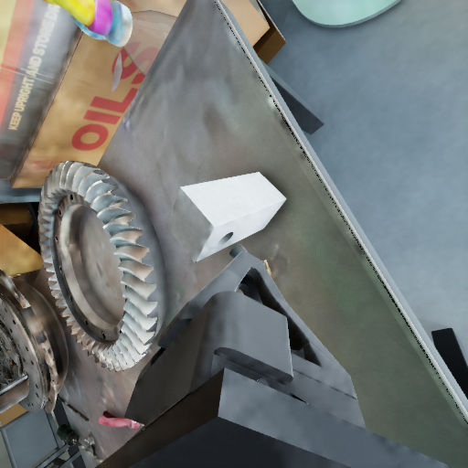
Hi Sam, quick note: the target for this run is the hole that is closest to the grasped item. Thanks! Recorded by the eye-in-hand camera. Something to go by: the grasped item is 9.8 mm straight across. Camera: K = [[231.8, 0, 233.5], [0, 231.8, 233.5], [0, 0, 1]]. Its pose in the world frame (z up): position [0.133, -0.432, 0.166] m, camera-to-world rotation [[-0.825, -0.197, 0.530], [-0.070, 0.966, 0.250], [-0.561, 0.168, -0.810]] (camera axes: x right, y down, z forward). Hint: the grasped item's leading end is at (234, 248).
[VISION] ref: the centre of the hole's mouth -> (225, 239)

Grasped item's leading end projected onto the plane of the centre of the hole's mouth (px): (228, 242)
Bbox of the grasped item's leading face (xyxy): [228, 243, 240, 254]
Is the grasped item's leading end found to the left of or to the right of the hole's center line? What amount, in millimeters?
Right, 0.4 mm
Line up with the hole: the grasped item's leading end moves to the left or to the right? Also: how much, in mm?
Left, 0.4 mm
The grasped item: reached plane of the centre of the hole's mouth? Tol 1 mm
No
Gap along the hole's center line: 6.0 mm
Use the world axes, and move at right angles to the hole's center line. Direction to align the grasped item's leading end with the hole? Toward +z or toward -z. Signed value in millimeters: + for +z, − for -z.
+8.4
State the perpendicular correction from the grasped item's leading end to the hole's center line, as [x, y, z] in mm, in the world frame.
[-3.1, -4.3, 8.4]
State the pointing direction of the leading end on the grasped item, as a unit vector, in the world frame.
[0.83, -0.56, 0.00]
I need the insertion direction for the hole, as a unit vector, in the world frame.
[0.82, -0.58, 0.00]
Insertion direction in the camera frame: [-0.63, -0.72, 0.29]
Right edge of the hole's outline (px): (233, 232)
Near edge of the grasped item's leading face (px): (233, 247)
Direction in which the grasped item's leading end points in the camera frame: [-0.64, -0.71, 0.30]
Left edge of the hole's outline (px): (217, 245)
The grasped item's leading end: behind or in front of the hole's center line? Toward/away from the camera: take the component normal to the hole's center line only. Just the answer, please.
Behind
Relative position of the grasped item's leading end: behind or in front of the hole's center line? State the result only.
Behind
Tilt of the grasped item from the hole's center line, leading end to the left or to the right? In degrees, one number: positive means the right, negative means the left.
-1
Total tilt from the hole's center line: 1 deg
